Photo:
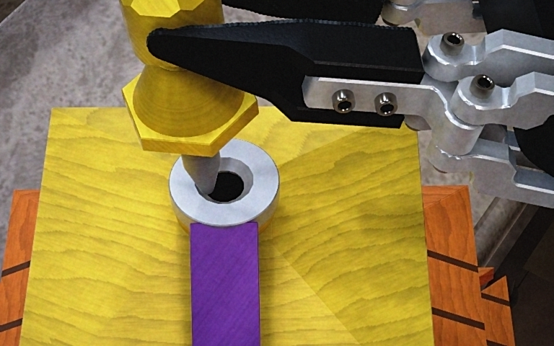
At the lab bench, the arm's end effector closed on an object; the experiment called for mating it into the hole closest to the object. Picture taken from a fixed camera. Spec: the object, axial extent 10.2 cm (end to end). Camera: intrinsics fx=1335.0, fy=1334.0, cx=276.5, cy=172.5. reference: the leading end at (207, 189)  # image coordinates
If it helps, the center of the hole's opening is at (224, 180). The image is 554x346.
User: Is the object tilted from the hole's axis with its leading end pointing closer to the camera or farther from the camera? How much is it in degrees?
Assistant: closer, 1°
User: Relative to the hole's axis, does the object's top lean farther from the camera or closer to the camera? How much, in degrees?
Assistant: farther, 1°
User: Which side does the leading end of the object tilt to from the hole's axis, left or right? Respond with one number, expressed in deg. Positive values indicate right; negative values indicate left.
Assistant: 4
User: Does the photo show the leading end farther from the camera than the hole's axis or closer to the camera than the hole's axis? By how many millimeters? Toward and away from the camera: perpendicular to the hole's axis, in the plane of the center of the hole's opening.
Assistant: closer, 3.0 mm
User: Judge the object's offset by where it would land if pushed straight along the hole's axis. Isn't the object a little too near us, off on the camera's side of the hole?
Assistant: Yes
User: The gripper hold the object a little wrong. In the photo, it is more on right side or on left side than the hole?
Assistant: Left side
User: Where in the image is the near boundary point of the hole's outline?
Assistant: (225, 202)
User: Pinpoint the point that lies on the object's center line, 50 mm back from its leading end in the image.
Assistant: (182, 61)
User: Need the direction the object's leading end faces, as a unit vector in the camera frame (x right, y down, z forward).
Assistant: [0.08, 0.62, 0.78]
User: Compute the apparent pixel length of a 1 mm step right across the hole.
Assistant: 3.7
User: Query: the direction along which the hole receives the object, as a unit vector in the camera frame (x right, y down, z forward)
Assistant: [0.01, 0.61, 0.79]
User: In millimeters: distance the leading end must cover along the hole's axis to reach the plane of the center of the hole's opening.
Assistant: 0.7 mm
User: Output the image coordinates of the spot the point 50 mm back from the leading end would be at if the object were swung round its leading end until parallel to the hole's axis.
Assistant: (196, 62)
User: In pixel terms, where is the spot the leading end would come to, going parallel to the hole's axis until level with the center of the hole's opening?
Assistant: (207, 190)
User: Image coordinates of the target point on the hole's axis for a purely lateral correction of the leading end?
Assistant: (223, 178)
